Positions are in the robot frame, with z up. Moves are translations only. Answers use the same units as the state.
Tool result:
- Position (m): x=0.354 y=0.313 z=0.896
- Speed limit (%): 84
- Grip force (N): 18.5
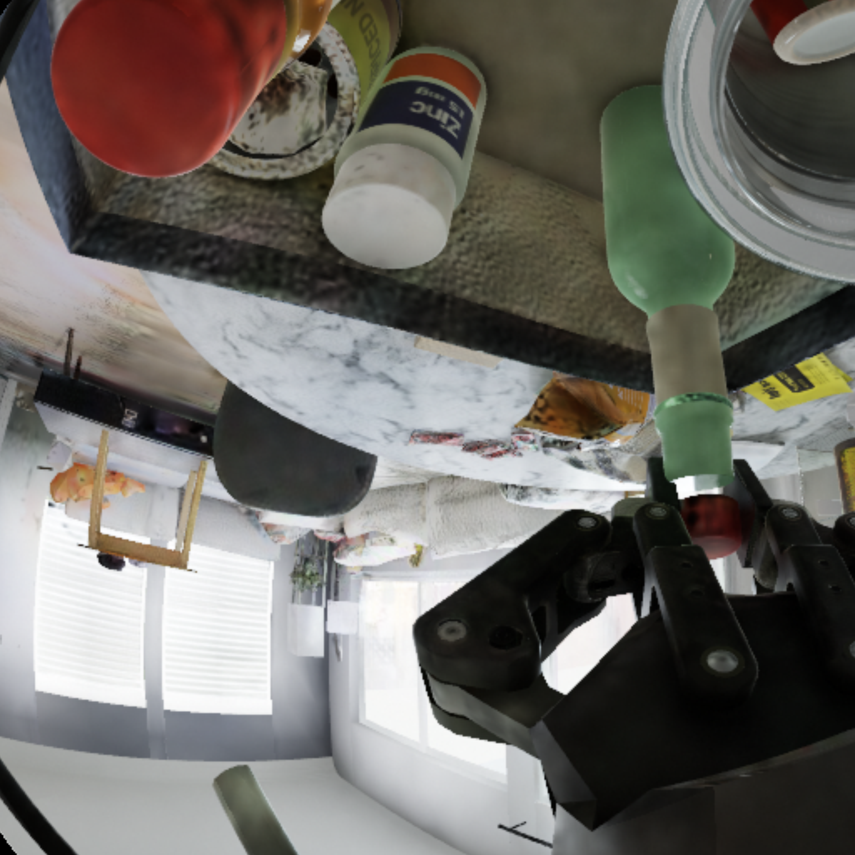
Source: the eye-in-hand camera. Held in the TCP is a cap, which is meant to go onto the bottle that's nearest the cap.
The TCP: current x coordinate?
0.354
